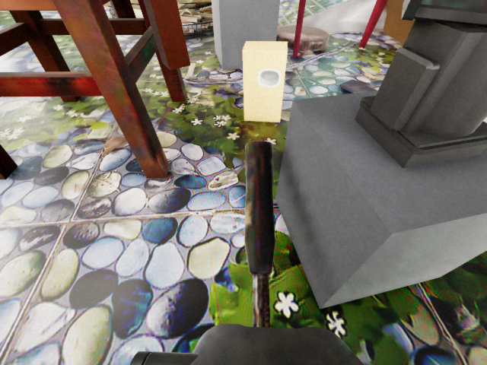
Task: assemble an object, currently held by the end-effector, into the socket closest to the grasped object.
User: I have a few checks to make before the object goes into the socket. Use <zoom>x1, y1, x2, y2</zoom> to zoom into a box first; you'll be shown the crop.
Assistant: <zoom>110, 30, 360, 280</zoom>
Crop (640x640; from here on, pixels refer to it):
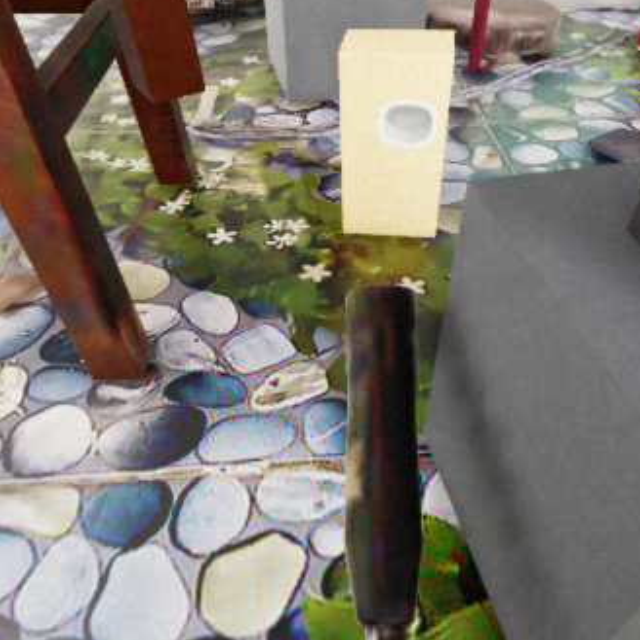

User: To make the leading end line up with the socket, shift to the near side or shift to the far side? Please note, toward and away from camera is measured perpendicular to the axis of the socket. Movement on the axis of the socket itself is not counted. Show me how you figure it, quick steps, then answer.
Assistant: Leading end at (381, 298), socket at (407, 124)
Gap along the axis ≈ 199.4 mm
Pushed straight in, it lands at (408, 101)
Its miss has a component of 22.6 px to the near side
Scale that way ≈ 1.58 px/mm
Offset = 22.6 / 1.58 = 14.3 mm
Answer: far side

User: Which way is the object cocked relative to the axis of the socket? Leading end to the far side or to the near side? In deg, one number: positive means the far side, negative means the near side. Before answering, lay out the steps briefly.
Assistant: Leading end at (381, 298)
50 mm back along its center line: (381, 404)
If it were straight, that would be at (369, 386)
The difference has a component of 19.8 px to the far side
At about 1.83 px/mm, that's 19.8 / 1.83 = 10.8 mm
Its tail end leans asin(10.8 / 50) = 12° that way, so its leading end points to the near side
Answer: -12

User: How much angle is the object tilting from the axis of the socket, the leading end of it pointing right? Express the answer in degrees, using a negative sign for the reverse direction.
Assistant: -6
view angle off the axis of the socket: 23 degrees
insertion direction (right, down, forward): [0.13, -0.73, 0.67]
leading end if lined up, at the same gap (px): (380, 324)
